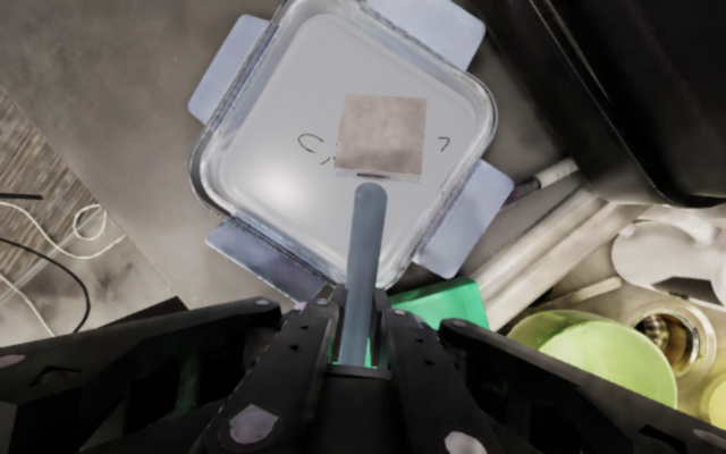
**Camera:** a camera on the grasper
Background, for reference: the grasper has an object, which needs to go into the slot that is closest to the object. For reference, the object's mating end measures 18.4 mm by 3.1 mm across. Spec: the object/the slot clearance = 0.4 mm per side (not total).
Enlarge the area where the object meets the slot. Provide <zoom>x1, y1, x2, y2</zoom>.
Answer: <zoom>300, 150, 460, 310</zoom>
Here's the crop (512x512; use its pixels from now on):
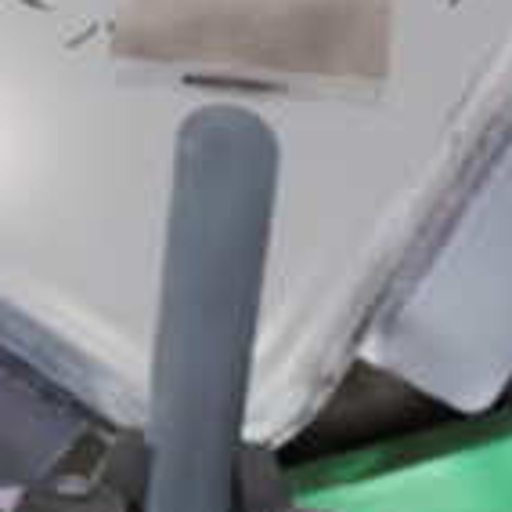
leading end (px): (232, 106)
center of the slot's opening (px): (235, 83)
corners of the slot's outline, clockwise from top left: (180, 74), (290, 84), (289, 93), (182, 83)
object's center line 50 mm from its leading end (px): (200, 392)
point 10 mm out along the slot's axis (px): (229, 137)
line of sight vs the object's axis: 63.0°
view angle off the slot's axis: 66.5°
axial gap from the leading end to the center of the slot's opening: 4.2 mm
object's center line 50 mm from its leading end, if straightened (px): (198, 394)
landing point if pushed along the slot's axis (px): (235, 84)
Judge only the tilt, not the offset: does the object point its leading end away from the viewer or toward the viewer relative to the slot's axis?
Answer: away
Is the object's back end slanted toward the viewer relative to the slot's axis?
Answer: yes
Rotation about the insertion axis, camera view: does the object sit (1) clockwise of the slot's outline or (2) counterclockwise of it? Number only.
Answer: 1
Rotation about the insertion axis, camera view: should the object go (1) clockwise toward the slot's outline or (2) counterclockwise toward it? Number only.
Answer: 2
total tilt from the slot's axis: 5.0°
